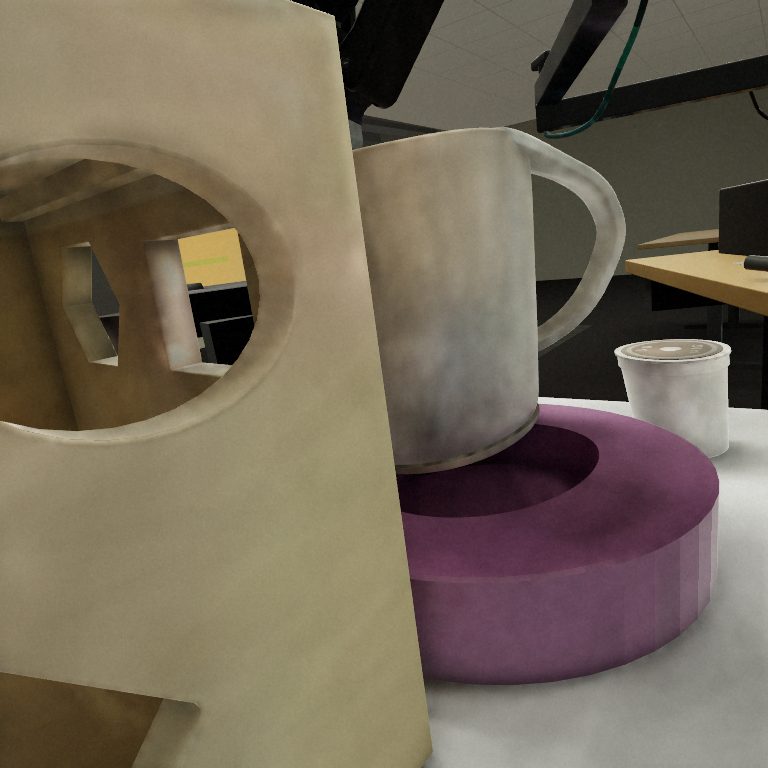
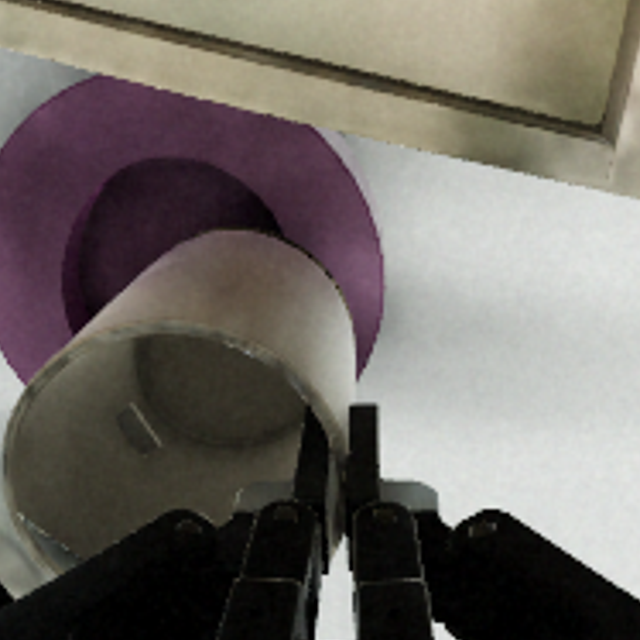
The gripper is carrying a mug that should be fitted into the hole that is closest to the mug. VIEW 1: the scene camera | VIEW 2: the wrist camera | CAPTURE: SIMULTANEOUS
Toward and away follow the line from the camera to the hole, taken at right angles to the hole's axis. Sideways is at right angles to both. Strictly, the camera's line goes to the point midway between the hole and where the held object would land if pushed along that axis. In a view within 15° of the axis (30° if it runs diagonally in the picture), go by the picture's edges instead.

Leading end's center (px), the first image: [441, 425]
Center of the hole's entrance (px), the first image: [480, 461]
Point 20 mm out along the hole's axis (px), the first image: [475, 406]
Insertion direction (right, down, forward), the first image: [0.12, 0.97, 0.23]
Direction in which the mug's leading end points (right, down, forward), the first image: [0.16, 0.94, 0.31]
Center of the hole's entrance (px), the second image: [167, 282]
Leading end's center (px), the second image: [232, 346]
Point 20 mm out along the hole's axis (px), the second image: [152, 303]
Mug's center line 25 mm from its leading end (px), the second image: [219, 372]
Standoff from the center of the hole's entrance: 5.6 mm
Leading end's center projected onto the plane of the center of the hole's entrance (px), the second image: [235, 340]
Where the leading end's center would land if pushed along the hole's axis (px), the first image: [442, 438]
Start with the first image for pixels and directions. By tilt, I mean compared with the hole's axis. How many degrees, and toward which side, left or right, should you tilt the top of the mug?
2 degrees, right
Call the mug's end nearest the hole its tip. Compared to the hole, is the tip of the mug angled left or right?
Right.
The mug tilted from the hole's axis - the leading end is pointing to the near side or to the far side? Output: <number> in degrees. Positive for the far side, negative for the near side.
5
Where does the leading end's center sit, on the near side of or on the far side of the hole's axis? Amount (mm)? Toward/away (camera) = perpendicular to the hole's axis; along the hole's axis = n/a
27.0 mm to the far side
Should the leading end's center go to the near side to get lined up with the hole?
Yes
